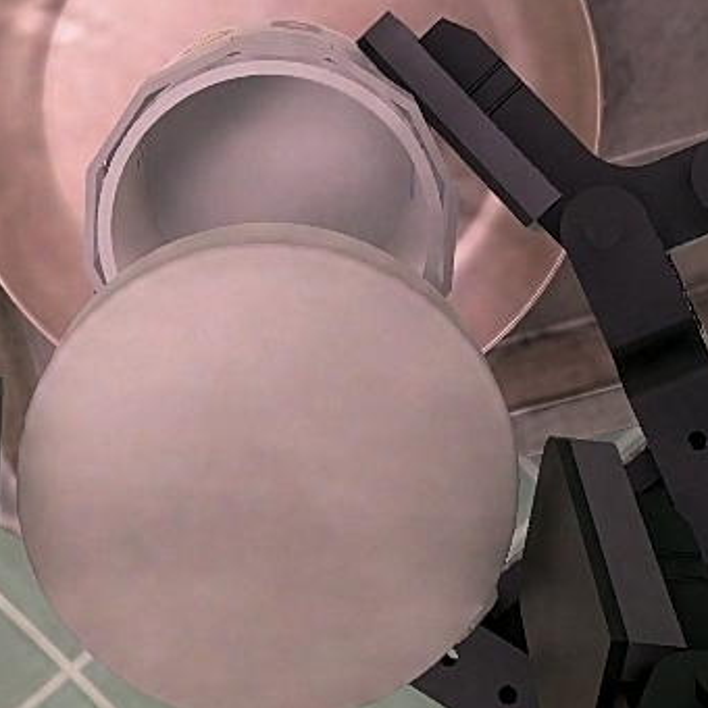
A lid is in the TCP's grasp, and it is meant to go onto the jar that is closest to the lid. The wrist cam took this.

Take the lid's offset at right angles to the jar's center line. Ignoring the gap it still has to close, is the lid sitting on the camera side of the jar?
No

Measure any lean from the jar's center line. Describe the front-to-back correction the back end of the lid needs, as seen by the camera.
Leaning away from the camera

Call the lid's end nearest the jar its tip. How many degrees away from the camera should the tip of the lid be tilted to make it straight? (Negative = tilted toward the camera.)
-3°

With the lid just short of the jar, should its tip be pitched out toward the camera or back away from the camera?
Out toward the camera

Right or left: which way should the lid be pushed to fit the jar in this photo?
It should be pushed to the left.

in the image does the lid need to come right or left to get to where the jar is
left

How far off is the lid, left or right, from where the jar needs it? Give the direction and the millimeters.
2.3 mm right
